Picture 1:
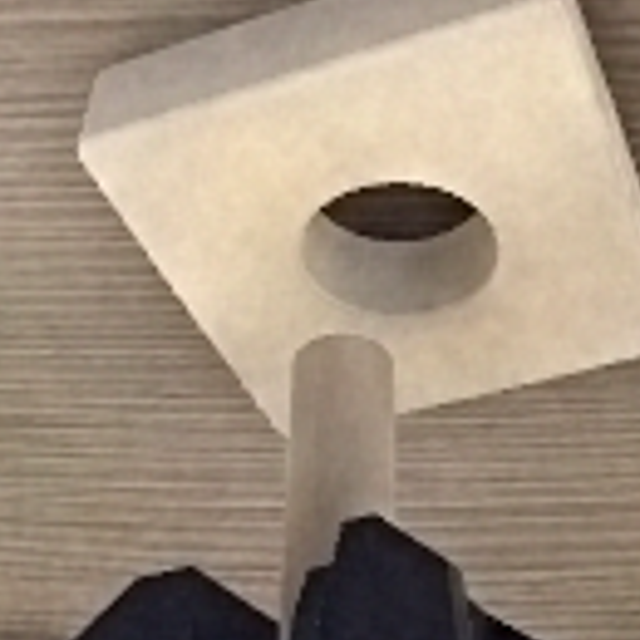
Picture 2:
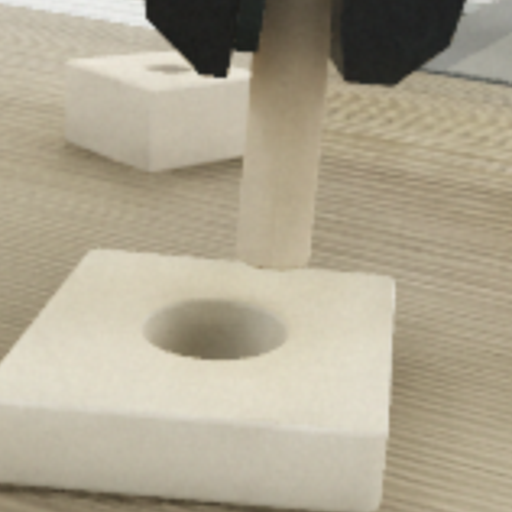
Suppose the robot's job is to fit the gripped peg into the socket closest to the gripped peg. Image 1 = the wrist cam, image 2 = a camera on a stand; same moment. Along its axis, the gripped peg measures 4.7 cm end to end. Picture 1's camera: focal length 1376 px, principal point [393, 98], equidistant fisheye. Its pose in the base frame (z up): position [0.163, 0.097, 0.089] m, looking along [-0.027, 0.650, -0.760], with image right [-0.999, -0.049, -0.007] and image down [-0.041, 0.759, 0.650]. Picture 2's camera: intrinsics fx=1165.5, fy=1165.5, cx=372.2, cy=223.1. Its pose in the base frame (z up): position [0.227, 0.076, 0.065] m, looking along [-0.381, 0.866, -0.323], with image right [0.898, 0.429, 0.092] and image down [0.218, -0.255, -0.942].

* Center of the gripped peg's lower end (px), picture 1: [343, 359]
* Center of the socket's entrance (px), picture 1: [398, 256]
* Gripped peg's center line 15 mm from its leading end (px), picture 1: [340, 508]
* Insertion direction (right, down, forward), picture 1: [0.01, -0.65, 0.76]
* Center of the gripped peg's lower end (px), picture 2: [272, 260]
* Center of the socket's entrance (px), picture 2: [215, 326]
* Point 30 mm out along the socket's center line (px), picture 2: [228, 84]
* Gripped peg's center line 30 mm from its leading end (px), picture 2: [294, 12]
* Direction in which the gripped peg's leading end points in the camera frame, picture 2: [-0.11, 0.96, 0.26]
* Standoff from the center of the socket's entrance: 8.2 mm
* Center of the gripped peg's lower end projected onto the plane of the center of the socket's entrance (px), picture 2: [267, 322]
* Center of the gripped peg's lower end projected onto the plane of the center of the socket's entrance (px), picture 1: [346, 290]

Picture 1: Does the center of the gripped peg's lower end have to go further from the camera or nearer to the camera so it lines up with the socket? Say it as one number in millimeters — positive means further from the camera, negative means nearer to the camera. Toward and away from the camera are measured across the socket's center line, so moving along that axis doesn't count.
-4.7

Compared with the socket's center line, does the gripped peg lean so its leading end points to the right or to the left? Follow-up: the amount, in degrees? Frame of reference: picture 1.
Left, 1°
